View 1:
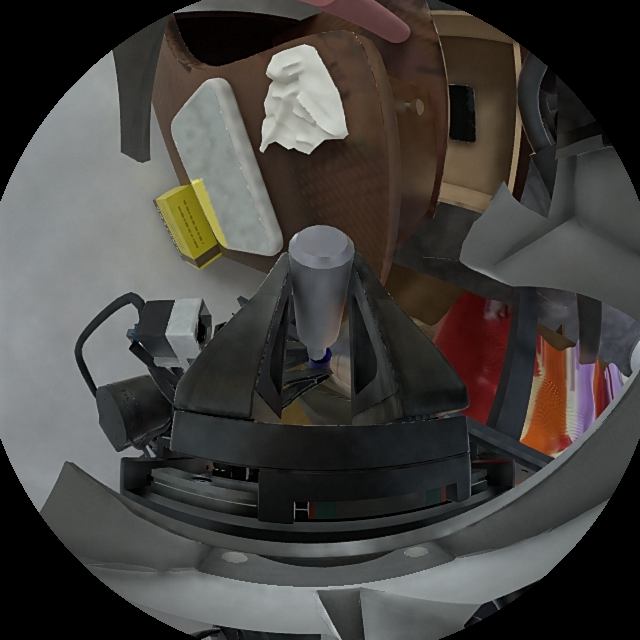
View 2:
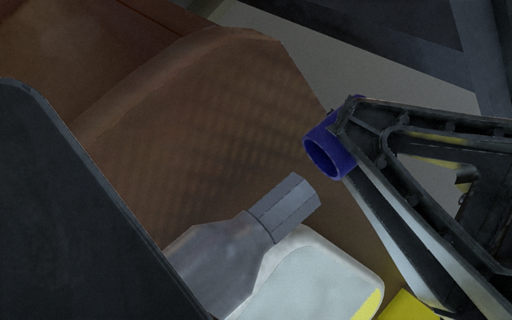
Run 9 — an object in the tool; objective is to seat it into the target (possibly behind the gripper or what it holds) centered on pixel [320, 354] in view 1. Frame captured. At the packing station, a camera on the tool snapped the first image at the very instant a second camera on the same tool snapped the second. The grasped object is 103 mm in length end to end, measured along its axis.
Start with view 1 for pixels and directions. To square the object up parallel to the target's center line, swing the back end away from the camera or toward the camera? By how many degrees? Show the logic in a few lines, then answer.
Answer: If it were straight, the object would be seen about 29° from end-on
It's seen about 24° from end-on
Its back end leans 29 - 24 = 5° toward the camera, so its leading end points away from the camera
Answer: Away, 5°

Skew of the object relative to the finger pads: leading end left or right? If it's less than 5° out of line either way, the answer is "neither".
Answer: neither

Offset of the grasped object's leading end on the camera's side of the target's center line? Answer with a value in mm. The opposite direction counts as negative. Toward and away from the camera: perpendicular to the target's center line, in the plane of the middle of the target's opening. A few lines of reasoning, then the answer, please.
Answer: View 1: leading end at (316, 352), target at (320, 354)
View 2: leading end at (304, 189), target at (320, 158)
Let g be the gap along the axis, d the offset away from view 1's camera, and s the offset to the right in view 1
s ≈ -3.3 mm
In view 1 it looks 1.5 mm out along the axis: 0.47 g + 0.88 d + 0.02 s = 1.5
In view 2 it looks 9.7 mm out along the axis: 0.95 g + 0.29 d - 0.07 s = 9.7
Solving: g = 11.3 mm, d = -4.2 mm
Answer: 4.2

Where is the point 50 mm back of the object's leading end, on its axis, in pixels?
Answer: (317, 315)

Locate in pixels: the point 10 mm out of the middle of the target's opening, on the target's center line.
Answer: (321, 348)

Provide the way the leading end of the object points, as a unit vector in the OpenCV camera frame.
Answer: [-0.03, 0.53, 0.85]

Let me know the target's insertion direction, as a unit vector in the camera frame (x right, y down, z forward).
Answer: [-0.03, 0.60, 0.80]

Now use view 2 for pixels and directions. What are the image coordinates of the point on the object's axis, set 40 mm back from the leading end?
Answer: (203, 278)

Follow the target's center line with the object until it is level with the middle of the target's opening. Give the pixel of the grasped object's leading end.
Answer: (332, 166)

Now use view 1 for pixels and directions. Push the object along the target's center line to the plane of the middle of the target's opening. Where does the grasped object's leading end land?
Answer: (316, 358)
